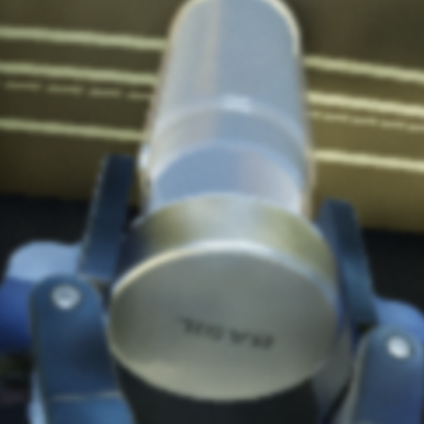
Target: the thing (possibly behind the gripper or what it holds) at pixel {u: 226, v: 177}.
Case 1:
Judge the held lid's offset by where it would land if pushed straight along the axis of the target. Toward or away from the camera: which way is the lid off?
Toward the camera

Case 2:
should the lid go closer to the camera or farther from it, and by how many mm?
farther from the camera, 3.1 mm

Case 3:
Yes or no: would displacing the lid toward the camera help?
No
